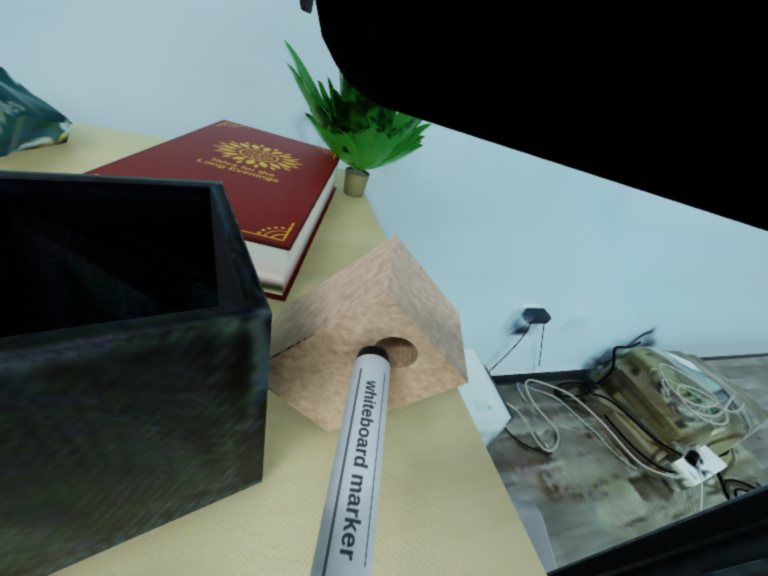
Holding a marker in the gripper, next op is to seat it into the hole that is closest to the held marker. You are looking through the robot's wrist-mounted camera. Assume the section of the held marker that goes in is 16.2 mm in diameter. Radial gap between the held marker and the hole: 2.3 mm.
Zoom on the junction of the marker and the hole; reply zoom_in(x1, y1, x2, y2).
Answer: zoom_in(300, 300, 490, 490)
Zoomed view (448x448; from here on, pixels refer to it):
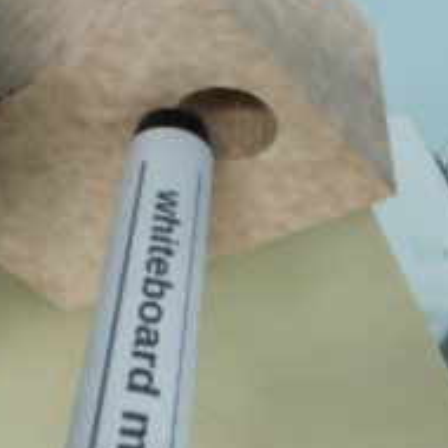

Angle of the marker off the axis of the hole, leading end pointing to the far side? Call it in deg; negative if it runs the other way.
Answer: 0

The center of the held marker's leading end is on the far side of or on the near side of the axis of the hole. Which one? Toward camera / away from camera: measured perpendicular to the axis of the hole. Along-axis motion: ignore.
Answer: Far side

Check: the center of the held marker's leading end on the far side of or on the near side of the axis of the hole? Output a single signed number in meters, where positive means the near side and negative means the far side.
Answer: -0.0017
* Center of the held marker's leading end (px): [173, 129]
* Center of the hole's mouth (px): [224, 125]
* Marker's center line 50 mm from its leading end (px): [133, 401]
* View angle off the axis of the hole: 48°
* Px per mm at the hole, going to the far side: 3.5
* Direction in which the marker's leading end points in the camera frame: [0.09, -0.59, 0.80]
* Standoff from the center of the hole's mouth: 0.0014 m
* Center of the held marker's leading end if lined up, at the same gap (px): [223, 131]
